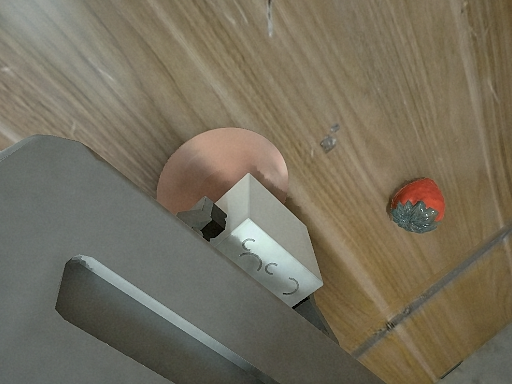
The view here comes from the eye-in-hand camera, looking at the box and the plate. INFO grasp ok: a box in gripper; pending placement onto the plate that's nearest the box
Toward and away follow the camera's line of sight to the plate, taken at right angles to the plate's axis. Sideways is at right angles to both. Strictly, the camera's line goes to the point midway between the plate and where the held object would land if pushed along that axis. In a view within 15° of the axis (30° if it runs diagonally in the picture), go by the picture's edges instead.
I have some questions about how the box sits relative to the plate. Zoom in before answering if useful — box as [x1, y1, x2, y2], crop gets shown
[160, 110, 330, 280]
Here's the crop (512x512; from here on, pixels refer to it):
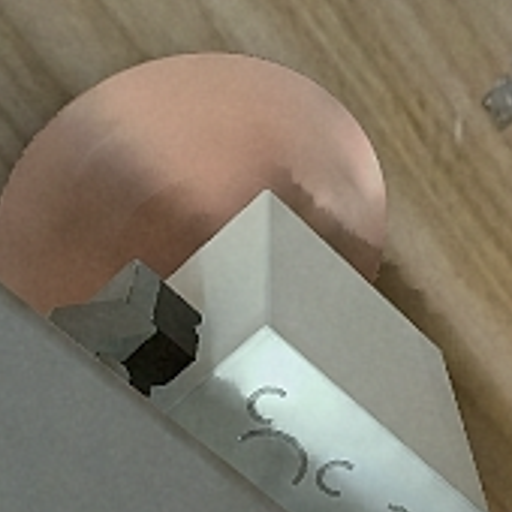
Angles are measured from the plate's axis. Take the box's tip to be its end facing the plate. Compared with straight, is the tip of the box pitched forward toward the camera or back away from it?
The tip is pitched back away from the camera.
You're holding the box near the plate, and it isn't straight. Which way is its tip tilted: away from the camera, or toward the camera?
away
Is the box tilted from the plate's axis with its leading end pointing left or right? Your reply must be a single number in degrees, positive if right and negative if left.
16
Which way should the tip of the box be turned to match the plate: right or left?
Left
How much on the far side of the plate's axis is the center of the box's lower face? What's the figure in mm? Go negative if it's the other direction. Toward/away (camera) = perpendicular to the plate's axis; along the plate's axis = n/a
3.7
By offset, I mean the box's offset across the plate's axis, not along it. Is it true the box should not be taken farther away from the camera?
Yes
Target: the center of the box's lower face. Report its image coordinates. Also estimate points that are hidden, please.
(266,349)
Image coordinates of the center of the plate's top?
(212,270)
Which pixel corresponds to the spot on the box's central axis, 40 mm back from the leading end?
(265,472)
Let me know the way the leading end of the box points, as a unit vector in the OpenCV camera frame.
[-0.02, -0.43, 0.90]
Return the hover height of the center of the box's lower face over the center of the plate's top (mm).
32.8 mm
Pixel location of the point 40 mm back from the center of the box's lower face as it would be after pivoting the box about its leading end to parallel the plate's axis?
(338,467)
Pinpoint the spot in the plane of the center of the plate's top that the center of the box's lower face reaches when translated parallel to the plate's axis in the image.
(223,279)
